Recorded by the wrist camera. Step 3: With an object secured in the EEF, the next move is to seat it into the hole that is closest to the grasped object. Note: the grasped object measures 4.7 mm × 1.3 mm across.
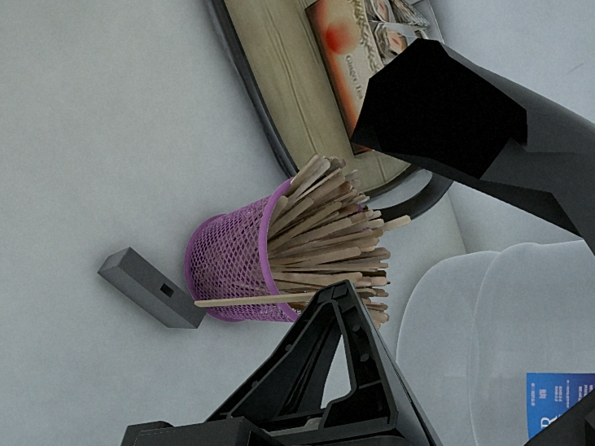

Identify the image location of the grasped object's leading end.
(196, 304)
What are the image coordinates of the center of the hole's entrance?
(167, 290)
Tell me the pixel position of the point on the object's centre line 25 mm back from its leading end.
(225, 302)
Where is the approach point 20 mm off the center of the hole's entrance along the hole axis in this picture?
(182, 288)
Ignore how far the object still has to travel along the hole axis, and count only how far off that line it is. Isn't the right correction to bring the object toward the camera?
Yes
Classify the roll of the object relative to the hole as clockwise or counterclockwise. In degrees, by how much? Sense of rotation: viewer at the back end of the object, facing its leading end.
Can't tell exactly from this view: somewhere between 1.0° clockwise and 31.0° counterclockwise. I'd look again from closer, or from another side.
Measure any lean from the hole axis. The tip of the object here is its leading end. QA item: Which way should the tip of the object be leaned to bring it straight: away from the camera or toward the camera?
The tip should be leaned 7.0° away from the camera.
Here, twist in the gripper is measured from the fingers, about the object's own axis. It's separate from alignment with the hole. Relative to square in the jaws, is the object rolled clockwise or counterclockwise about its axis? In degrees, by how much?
Unclear from this view: probably between 13.0° clockwise and 19.0° counterclockwise. I'd look again from closer, or from another side.
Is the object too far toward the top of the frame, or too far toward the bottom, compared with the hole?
Too far toward the bottom
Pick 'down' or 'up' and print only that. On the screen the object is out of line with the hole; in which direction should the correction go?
up
